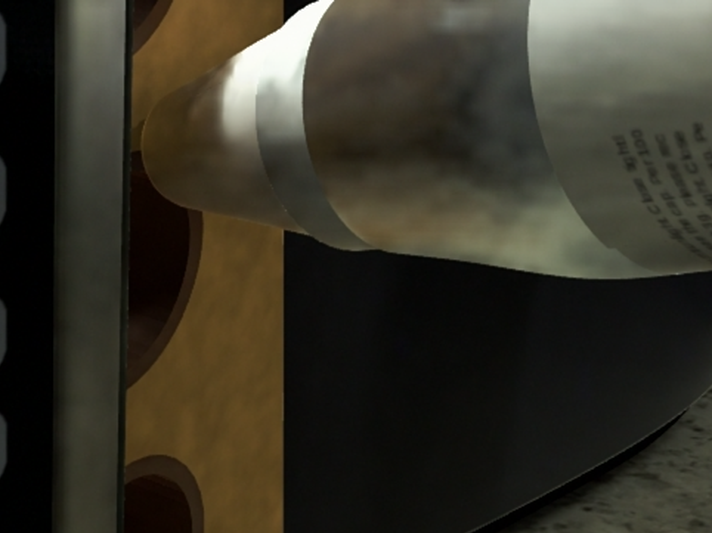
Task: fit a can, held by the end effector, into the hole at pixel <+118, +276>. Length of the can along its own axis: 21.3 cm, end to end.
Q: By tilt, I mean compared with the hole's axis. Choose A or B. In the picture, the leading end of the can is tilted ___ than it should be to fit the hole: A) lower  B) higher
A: A

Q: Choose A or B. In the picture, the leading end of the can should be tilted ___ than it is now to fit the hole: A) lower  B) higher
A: B

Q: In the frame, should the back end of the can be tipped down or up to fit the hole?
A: down

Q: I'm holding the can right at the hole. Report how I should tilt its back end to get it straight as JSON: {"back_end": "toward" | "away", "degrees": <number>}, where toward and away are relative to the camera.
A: {"back_end": "away", "degrees": 16}

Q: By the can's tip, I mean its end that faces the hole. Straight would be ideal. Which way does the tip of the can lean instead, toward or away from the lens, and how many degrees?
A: Away from the lens, 16°

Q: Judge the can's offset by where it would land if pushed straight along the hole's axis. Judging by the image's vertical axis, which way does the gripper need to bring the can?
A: Down

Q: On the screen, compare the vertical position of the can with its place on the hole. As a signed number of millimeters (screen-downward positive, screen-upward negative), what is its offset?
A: -21.3 mm
